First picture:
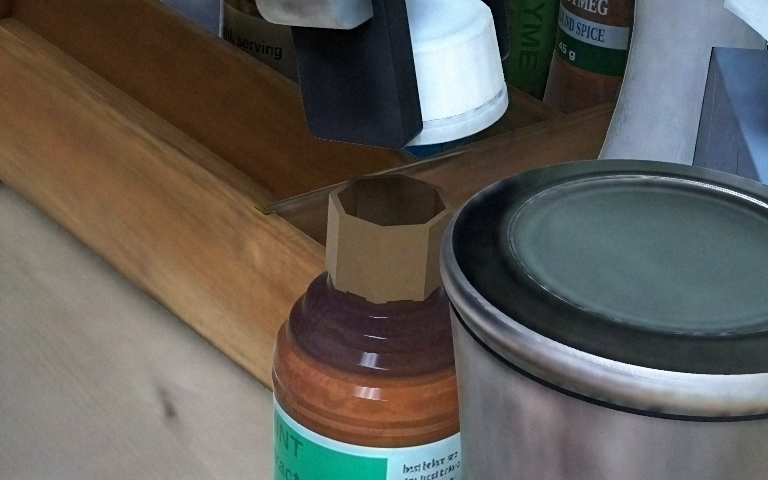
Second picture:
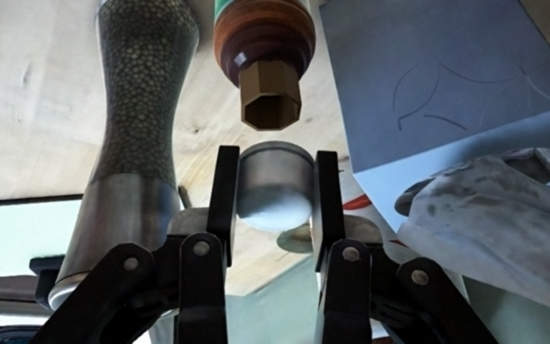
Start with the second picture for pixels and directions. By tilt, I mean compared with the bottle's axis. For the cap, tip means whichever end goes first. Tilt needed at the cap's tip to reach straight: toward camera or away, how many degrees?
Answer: Toward, 10°

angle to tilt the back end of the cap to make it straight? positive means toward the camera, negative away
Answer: -10°

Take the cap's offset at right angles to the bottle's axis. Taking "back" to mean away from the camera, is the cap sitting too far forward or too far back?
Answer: too far back

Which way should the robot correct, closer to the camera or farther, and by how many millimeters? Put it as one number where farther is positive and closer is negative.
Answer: -7 mm

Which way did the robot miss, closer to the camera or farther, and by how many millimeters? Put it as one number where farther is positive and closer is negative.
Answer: +7 mm

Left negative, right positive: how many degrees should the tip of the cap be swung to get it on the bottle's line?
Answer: -5°
